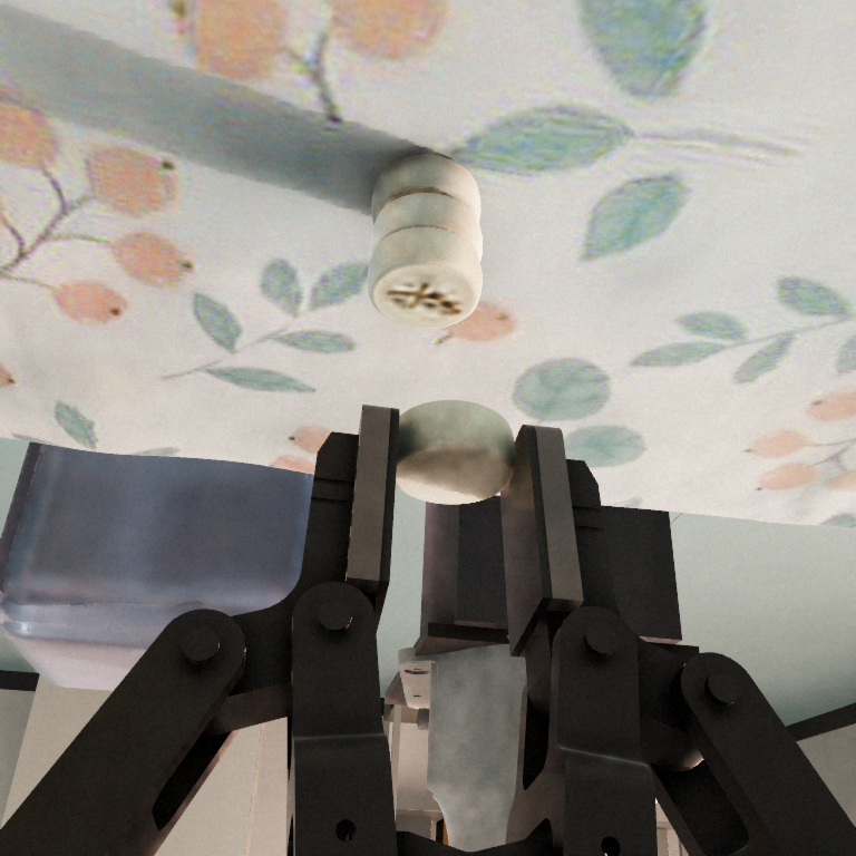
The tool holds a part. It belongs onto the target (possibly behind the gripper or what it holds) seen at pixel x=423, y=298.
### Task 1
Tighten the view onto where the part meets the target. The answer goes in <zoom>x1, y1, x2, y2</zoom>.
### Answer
<zoom>210, 150, 580, 520</zoom>
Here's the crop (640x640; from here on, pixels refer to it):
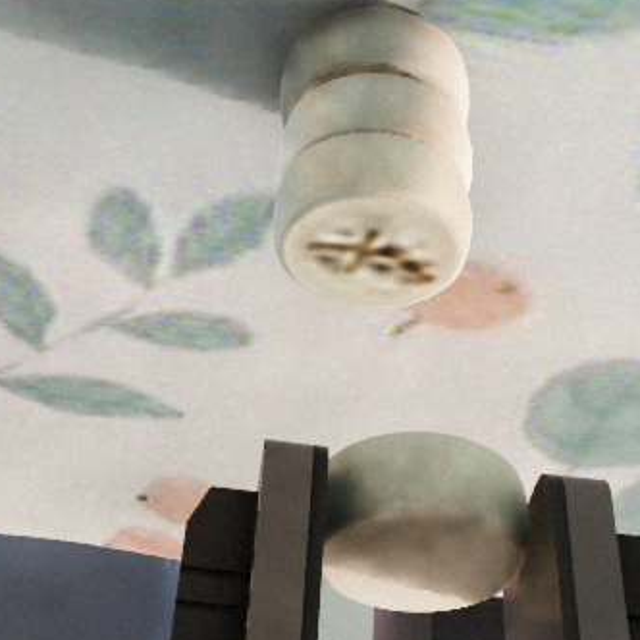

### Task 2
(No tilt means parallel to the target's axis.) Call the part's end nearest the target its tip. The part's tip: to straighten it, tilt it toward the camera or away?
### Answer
Toward, by 4°.
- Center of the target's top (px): [370, 256]
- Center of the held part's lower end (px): [418, 487]
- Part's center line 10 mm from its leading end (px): [417, 563]
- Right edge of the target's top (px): [467, 260]
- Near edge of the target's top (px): [371, 192]
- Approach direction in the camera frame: [0.04, -0.87, 0.49]
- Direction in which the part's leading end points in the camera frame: [0.03, -0.83, 0.55]
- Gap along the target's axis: 32 mm
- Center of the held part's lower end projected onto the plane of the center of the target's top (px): [424, 259]
